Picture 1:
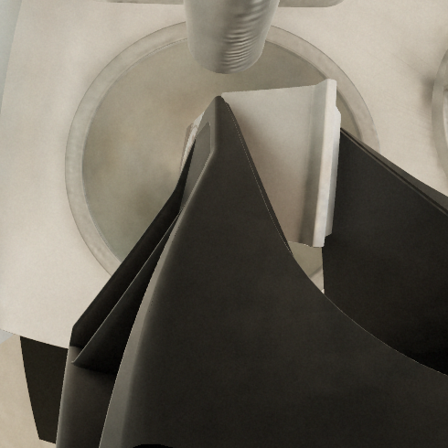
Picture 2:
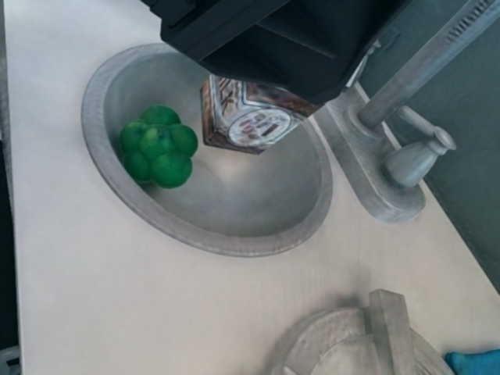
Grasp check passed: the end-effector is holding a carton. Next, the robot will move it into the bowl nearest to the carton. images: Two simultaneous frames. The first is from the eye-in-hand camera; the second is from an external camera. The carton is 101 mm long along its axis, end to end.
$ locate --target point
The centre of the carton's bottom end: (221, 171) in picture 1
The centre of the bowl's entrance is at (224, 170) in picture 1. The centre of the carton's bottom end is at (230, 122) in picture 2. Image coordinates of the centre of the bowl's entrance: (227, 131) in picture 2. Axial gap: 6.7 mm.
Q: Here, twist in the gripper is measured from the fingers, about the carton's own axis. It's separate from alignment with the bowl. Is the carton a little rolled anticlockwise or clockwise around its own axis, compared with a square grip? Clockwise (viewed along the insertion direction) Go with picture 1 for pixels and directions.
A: anticlockwise
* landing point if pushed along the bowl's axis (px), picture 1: (221, 171)
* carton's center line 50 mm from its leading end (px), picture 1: (254, 169)
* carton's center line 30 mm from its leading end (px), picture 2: (257, 93)
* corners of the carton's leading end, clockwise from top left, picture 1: (187, 125), (265, 139), (255, 215), (173, 204)
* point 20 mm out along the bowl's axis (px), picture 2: (241, 108)

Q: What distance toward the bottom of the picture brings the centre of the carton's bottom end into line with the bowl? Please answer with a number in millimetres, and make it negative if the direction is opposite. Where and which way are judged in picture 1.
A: -0.6

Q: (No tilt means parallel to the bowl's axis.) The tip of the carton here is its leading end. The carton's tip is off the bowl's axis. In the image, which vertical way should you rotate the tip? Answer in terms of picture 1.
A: Up

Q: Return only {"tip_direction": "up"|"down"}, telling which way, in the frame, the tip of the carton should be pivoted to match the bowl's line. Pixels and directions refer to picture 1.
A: {"tip_direction": "up"}

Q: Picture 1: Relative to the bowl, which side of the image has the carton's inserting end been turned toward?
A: Left

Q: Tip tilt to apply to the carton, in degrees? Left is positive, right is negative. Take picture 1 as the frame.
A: -12.0°

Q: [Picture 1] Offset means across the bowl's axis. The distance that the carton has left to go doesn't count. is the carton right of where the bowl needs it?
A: no
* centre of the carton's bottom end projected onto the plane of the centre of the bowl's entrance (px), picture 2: (225, 129)

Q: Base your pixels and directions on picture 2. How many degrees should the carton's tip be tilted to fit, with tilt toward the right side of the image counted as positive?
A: 9.2°

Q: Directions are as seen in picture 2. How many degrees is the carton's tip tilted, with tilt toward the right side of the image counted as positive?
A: -9.2°

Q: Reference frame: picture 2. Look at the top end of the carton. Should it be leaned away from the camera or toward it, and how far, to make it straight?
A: Away from the camera, 8.0 degrees

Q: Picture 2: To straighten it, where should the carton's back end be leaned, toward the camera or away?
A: It should be leaned away from the camera.
